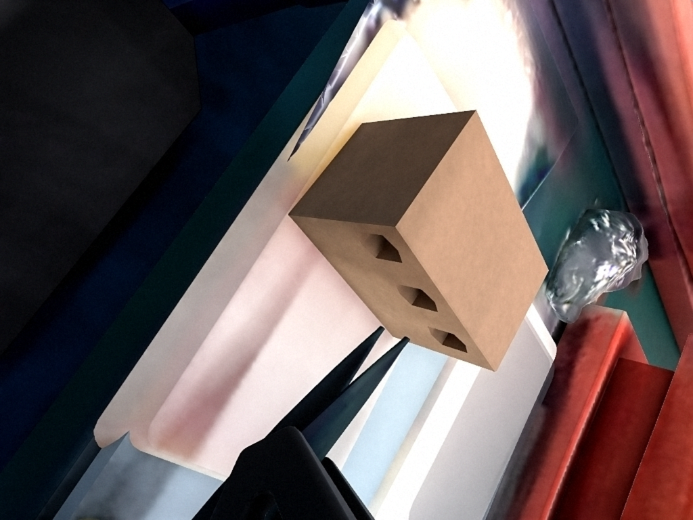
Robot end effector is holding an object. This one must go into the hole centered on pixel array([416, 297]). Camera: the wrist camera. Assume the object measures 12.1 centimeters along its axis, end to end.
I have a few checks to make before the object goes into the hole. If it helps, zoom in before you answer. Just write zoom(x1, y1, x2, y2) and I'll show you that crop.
zoom(180, 180, 500, 500)
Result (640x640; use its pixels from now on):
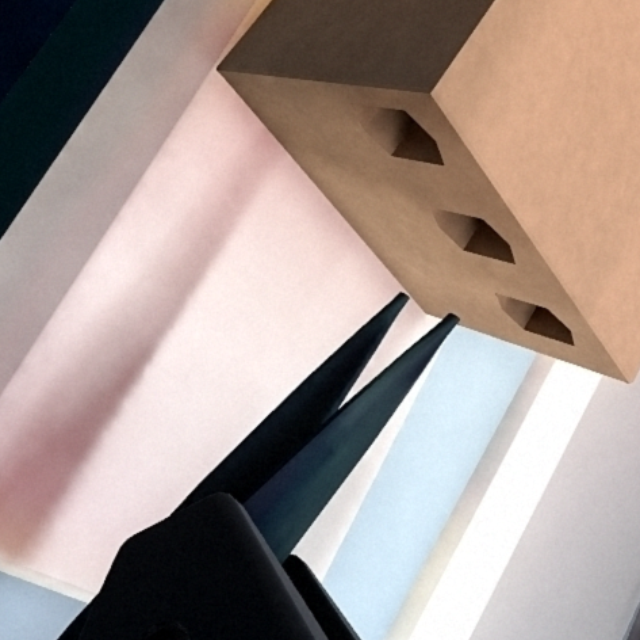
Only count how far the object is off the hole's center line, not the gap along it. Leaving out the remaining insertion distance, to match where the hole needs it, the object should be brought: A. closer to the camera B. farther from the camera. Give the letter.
B
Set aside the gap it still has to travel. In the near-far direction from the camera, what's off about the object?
It's too near the camera.
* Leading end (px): [430, 303]
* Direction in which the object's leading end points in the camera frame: [0.66, -0.68, 0.32]
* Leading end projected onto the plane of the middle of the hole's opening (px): [485, 215]
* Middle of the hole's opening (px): [472, 235]
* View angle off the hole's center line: 69 degrees
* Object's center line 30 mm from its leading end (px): [273, 485]
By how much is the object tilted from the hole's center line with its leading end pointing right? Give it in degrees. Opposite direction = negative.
8
